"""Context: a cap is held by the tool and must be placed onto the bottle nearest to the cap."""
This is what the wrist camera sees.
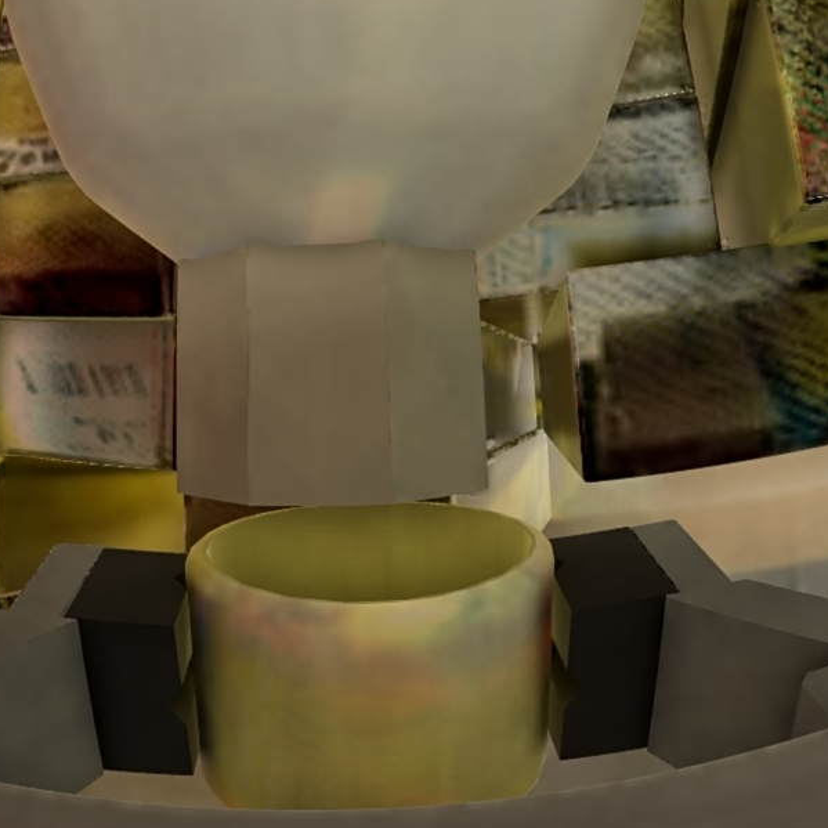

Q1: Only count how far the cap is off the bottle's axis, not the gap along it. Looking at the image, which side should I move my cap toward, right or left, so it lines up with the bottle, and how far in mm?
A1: Left, 2.9 mm
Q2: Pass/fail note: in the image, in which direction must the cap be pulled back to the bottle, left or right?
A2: Left
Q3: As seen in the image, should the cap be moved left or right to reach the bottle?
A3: Left
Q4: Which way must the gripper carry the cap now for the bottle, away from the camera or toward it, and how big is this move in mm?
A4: Toward the camera, 2.8 mm.
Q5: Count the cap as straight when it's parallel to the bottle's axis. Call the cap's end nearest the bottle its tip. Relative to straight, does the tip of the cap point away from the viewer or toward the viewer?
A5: toward
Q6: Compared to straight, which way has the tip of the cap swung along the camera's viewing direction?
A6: Toward the camera
